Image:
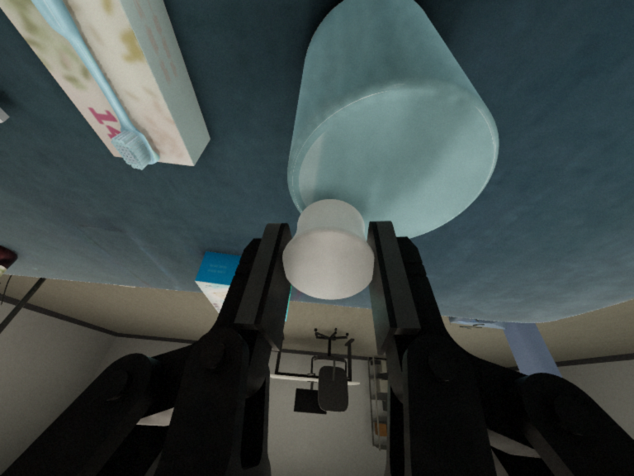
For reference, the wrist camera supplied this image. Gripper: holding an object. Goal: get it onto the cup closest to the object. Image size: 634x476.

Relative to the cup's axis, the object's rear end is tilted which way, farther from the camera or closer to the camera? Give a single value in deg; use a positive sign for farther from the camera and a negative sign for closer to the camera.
-18

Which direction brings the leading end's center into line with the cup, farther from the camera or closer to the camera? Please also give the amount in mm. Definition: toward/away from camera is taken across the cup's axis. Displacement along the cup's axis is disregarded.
13.4 mm closer

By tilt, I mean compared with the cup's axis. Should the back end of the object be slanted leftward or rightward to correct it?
It should be slanted leftward.

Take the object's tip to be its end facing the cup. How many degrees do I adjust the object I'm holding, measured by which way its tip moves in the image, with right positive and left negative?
2°

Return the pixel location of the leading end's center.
(330, 230)

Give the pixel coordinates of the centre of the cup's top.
(382, 190)

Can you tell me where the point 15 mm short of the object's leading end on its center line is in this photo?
(328, 253)

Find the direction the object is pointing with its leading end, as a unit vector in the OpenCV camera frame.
[0.09, -0.58, 0.81]

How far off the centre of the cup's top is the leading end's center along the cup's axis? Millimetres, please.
7.0 mm

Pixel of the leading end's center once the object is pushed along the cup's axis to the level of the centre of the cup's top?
(331, 217)

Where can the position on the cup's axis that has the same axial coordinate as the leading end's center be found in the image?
(384, 204)

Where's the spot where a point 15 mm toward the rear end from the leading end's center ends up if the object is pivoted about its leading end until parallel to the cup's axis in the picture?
(329, 262)

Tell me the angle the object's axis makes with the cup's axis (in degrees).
19
